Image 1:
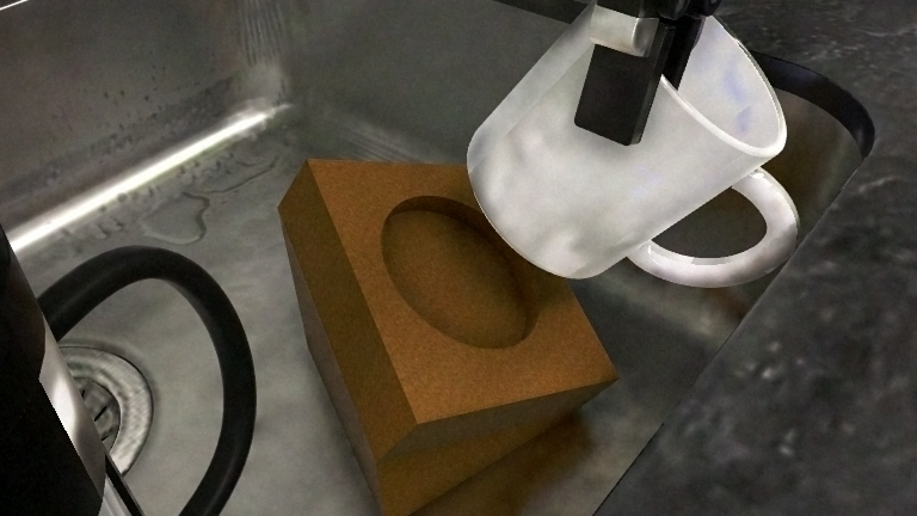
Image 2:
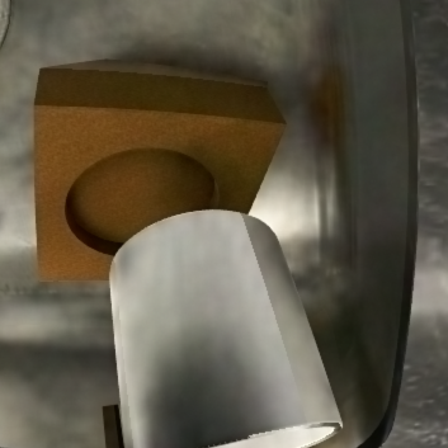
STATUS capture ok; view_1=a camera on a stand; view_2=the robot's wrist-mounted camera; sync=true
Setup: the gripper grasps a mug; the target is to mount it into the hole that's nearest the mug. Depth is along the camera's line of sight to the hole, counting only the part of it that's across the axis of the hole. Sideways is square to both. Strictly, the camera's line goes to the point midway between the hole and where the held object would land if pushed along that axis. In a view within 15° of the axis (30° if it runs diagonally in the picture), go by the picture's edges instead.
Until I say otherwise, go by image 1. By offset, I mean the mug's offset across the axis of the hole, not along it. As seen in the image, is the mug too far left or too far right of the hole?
Too far right
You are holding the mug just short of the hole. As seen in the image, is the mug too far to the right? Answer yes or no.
Yes
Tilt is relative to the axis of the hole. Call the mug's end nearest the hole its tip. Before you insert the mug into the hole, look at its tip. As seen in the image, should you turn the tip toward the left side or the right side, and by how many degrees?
The right side, 5 degrees
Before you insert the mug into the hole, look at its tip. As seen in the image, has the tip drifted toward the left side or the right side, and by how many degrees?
The left side, 5 degrees
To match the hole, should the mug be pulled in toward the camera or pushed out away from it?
Pulled in
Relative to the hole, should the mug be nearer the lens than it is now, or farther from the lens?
Nearer
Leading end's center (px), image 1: (539, 201)
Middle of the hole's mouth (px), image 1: (464, 268)
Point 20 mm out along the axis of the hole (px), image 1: (489, 240)
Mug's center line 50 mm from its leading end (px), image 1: (624, 126)
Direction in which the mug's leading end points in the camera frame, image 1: [-0.57, 0.51, 0.65]
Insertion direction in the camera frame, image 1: [-0.51, 0.57, 0.64]
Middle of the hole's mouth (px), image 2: (142, 209)
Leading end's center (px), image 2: (194, 259)
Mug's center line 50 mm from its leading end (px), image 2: (217, 363)
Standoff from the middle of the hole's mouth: 37.7 mm
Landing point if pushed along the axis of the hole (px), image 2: (181, 201)
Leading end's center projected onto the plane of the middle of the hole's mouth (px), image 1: (489, 254)
